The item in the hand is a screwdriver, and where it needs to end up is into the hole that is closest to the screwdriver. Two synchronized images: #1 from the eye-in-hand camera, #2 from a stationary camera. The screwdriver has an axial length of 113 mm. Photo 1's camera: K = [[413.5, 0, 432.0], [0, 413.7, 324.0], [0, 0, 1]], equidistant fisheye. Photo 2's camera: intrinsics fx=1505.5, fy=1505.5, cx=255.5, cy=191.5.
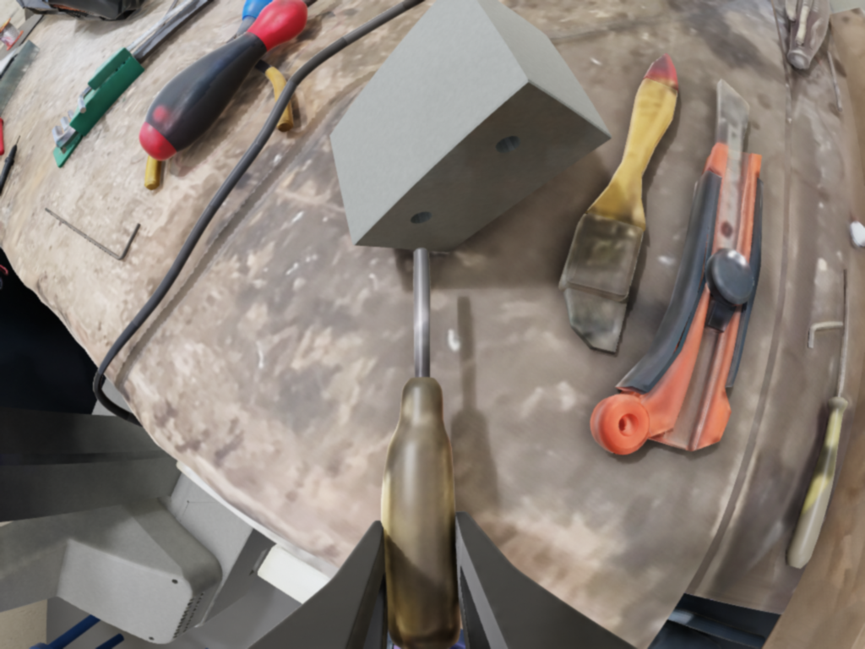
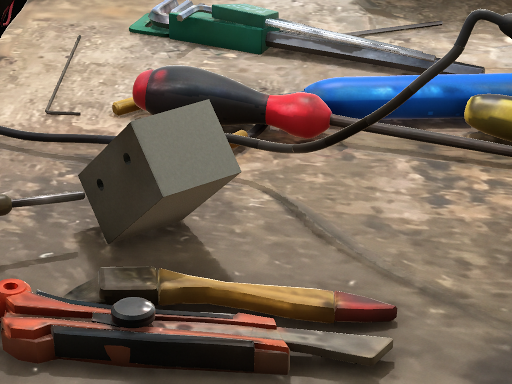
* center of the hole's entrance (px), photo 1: [421, 217]
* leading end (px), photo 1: [421, 249]
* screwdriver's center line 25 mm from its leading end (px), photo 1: [422, 332]
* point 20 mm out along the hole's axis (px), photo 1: [440, 280]
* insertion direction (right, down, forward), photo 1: [-0.27, -0.94, 0.23]
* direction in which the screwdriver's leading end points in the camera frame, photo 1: [-0.03, -0.97, 0.26]
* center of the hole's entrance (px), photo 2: [100, 184]
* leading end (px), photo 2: [84, 194]
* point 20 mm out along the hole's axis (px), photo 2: [65, 195]
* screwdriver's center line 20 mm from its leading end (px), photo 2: [45, 199]
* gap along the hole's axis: 7.7 mm
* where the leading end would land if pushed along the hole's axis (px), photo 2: [97, 190]
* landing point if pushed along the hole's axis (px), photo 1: [414, 227]

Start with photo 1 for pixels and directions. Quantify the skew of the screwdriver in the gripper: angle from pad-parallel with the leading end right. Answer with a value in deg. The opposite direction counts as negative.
0.5

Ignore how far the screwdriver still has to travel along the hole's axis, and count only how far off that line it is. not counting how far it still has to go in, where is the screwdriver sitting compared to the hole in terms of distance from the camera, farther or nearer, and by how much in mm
farther, 4.7 mm

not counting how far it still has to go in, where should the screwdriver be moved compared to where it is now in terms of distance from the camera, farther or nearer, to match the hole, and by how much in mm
nearer, 4.7 mm

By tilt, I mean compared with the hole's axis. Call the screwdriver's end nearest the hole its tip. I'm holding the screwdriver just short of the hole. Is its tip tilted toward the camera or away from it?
Away from the camera.

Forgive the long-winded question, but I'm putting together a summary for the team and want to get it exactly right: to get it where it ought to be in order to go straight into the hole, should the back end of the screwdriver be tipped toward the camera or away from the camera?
Away

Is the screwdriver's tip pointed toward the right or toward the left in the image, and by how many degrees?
Toward the right, 13.7°

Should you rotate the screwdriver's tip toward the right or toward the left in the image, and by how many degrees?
Toward the left, 13.7°

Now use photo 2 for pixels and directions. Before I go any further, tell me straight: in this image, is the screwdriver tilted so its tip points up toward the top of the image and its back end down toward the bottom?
No

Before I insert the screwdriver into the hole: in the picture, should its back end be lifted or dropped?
Dropped
